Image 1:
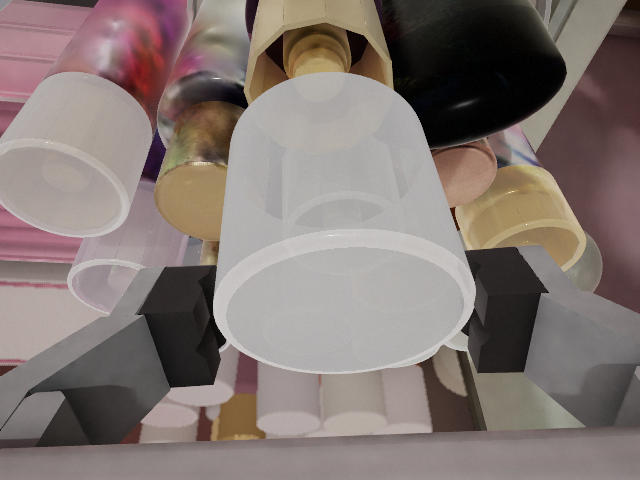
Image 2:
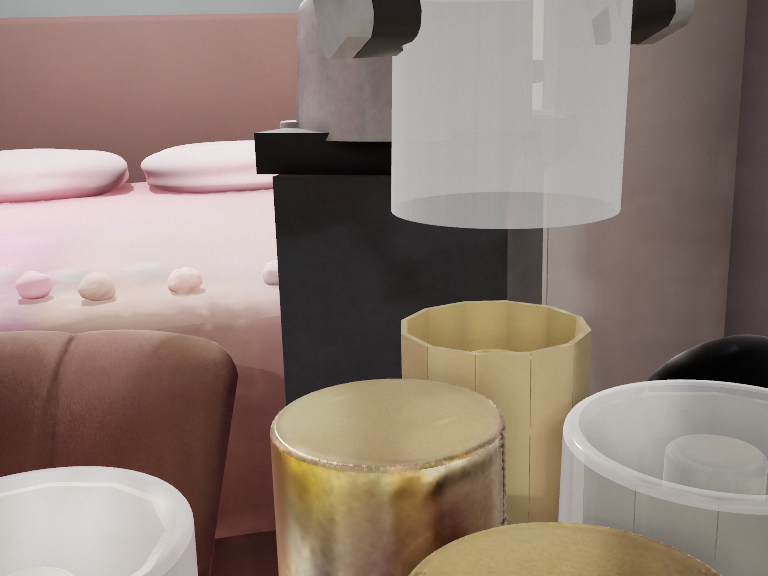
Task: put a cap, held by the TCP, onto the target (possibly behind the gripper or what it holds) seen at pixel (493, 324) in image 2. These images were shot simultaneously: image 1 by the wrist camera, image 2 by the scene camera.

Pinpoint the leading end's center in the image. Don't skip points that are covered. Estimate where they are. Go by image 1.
(327, 162)
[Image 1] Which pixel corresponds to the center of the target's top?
(320, 94)
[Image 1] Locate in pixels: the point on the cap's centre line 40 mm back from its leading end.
(339, 295)
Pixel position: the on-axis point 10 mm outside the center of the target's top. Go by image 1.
(321, 114)
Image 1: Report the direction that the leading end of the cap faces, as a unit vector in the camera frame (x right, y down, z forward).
[-0.04, -0.76, 0.65]
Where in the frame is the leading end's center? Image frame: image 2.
(503, 209)
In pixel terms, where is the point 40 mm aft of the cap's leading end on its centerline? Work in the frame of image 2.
(507, 15)
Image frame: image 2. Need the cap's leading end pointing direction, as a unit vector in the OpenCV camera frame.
[0.02, 0.97, 0.25]
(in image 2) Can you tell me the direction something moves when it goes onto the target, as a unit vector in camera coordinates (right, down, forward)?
[0.03, 0.97, 0.24]
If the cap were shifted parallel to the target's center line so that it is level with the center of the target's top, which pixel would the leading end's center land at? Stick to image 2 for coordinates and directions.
(503, 327)
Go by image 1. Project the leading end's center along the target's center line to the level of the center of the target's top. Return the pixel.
(323, 103)
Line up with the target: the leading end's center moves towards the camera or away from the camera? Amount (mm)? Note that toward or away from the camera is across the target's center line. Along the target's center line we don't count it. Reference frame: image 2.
away, 2.2 mm
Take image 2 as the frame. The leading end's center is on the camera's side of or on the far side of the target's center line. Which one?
camera's side
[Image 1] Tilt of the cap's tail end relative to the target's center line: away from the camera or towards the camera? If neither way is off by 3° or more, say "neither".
neither
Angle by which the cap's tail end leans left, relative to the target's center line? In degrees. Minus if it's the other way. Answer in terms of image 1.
-1
